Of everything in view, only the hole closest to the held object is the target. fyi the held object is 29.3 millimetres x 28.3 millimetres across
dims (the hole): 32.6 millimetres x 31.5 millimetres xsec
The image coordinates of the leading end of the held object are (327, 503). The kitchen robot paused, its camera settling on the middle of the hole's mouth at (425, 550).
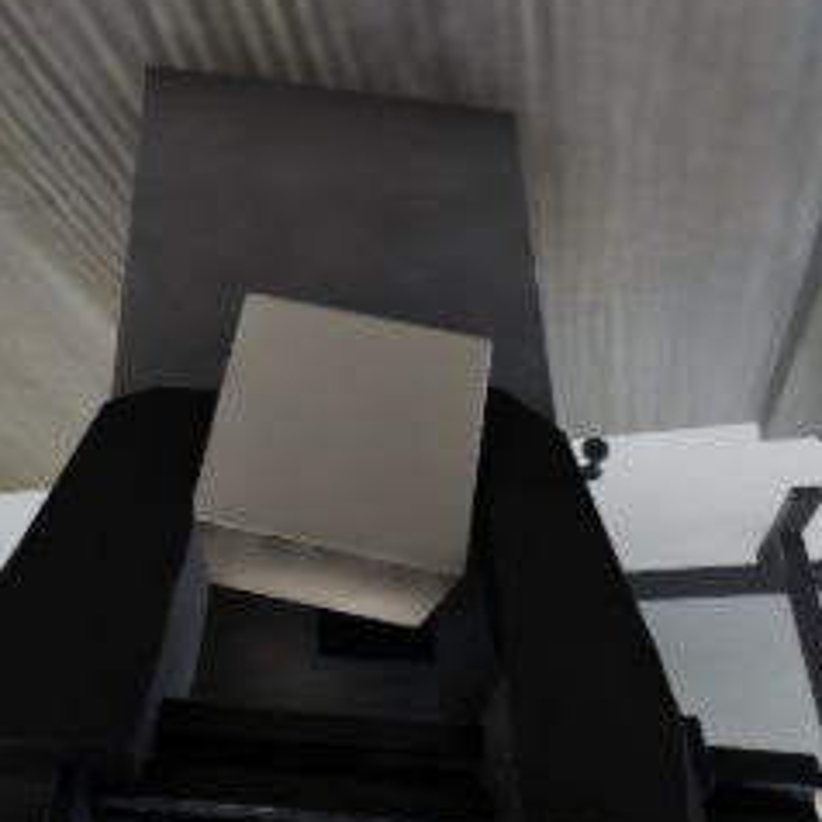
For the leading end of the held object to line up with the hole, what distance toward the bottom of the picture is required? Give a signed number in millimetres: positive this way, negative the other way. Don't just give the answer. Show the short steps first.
Leading end at (327, 503), hole at (425, 550)
Gap along the axis ≈ 8.5 mm
Pushed straight in, it lands at (315, 522)
Its miss has a component of 23.4 px toward the top of the picture
Scale that way ≈ 6.7 px/mm
Offset = 23.4 / 6.7 = 3.5 mm
Final answer: +3.5
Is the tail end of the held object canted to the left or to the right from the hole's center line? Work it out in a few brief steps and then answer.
Leading end at (327, 503)
30 mm back along its center line: (350, 424)
If it were straight, that would be at (384, 417)
The difference has a component of 34.4 px to the left
At about 8.84 px/mm, that's 34.4 / 8.84 = 3.9 mm
Its tail end leans asin(3.9 / 30) = 7° that way, so its leading end points to the right
Final answer: Left
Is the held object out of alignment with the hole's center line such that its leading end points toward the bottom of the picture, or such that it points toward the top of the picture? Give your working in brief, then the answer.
Leading end at (327, 503)
30 mm back along its center line: (350, 424)
If it were straight, that would be at (384, 417)
The difference has a component of 8.2 px toward the bottom of the picture
At about 8.37 px/mm, that's 8.2 / 8.37 = 1.0 mm
Its tail end leans asin(1.0 / 30) = 2° that way, so its leading end points toward the top of the picture
Final answer: Up
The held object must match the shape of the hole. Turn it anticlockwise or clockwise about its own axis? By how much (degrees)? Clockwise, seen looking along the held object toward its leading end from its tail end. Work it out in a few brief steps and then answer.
Across its leading end, its midline runs from (224, 481) to (432, 525)
Matched to the hole, that would run from (222, 500) to (432, 506)
So it's rolled about 11° clockwise
Final answer: 11° anticlockwise
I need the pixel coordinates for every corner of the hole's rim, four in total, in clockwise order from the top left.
(316, 442), (520, 457), (544, 667), (317, 656)
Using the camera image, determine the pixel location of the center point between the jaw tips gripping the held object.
(331, 443)
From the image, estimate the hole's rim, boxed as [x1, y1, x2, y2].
[316, 442, 544, 667]
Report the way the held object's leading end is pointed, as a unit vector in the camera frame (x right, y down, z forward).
[-0.03, 0.44, 0.90]
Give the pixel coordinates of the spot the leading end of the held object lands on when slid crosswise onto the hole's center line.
(444, 533)
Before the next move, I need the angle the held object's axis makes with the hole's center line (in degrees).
8
